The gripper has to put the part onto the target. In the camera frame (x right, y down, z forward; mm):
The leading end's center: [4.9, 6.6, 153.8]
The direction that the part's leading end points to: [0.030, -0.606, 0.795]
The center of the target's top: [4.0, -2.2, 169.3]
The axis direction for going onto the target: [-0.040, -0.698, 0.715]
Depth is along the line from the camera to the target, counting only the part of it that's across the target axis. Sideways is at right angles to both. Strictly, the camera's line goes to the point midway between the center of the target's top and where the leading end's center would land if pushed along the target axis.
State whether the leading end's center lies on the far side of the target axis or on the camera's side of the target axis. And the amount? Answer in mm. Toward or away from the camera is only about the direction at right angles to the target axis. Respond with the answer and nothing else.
Camera's side, 4.5 mm
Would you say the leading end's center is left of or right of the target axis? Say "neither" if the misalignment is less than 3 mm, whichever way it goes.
neither
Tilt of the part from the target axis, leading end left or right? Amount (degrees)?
Right, 3 deg
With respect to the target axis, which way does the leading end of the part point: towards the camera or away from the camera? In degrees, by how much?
Away, 7 deg
